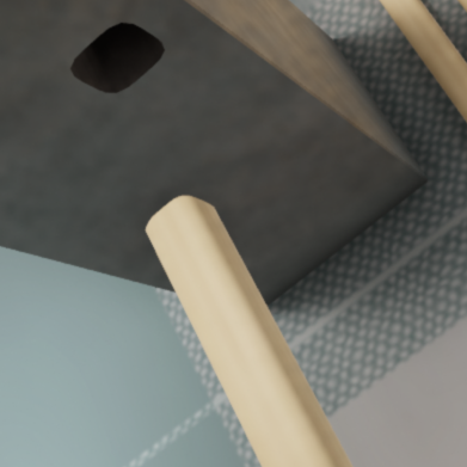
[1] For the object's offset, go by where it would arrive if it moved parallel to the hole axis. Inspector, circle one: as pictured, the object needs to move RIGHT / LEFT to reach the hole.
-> Right
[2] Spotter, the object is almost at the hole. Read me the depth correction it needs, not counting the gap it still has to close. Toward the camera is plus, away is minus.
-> +2 mm
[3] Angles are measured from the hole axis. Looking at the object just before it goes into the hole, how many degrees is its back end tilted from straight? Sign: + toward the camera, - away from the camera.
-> +3°
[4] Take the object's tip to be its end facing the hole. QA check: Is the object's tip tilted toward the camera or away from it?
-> The tip is tilted 3° away from the camera.
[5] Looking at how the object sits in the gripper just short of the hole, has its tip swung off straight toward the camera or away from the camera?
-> Its tip has swung 3° away from the camera.
